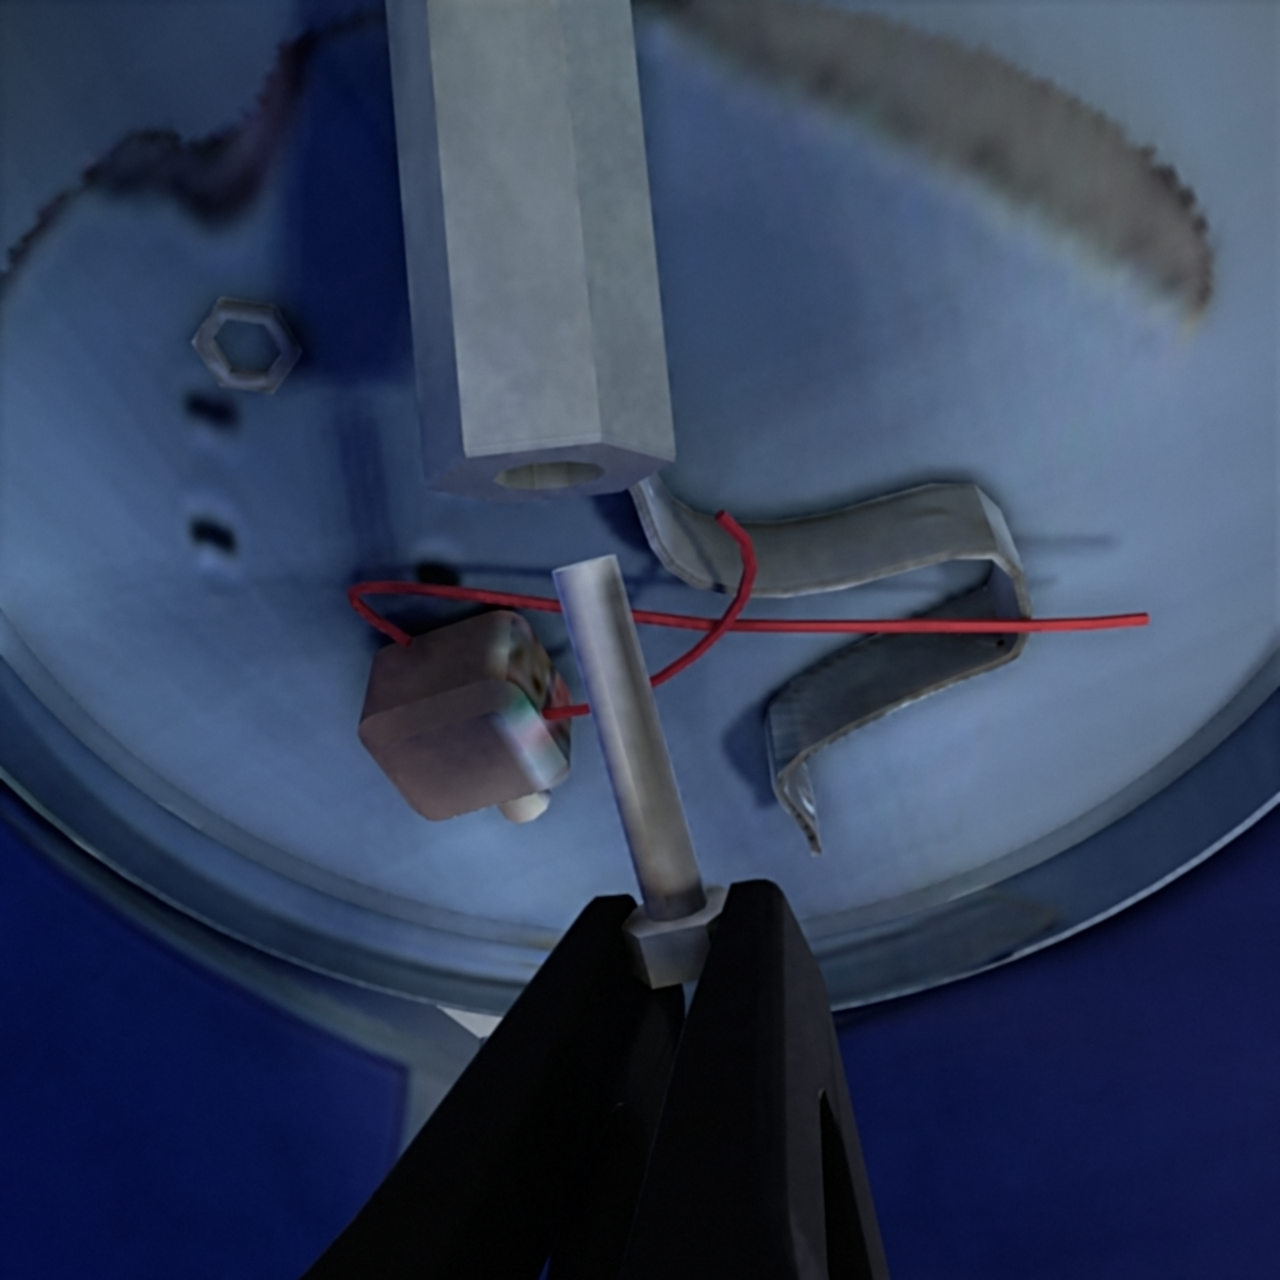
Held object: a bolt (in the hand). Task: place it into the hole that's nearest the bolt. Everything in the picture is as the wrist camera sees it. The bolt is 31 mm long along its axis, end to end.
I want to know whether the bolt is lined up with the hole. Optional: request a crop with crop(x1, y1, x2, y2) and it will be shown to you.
crop(250, 290, 1010, 1050)
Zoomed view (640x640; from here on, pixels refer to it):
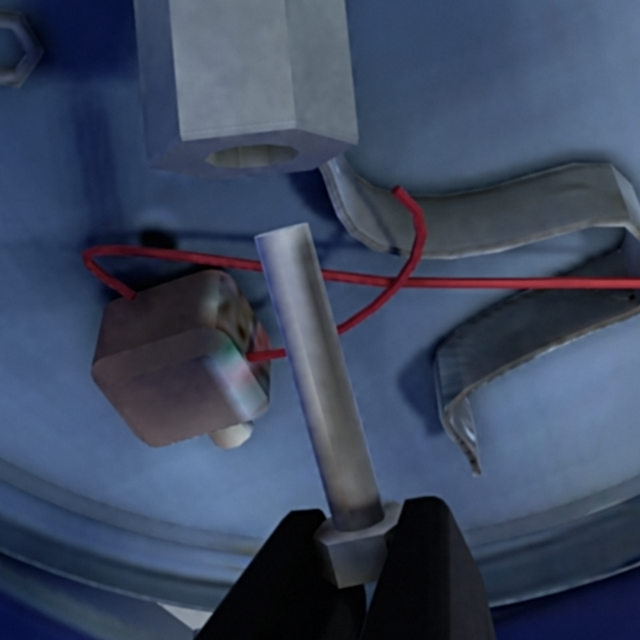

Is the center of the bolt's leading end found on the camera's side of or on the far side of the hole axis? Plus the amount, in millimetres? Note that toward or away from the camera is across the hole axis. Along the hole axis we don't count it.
0 mm

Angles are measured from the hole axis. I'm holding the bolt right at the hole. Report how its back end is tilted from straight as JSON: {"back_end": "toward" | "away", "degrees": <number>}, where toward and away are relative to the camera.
{"back_end": "away", "degrees": 12.5}

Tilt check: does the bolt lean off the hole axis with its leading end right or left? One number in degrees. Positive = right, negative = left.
-10.1

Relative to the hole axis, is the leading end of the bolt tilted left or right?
Left

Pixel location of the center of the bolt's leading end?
(281,230)

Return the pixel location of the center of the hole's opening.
(252,156)

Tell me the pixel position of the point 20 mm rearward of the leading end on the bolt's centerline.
(340,447)

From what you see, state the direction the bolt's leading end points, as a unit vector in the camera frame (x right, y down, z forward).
[-0.26, -0.96, -0.12]

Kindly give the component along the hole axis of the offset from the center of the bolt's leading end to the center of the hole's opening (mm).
7

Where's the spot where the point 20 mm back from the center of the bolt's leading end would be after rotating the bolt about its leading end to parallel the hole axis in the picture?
(302,462)
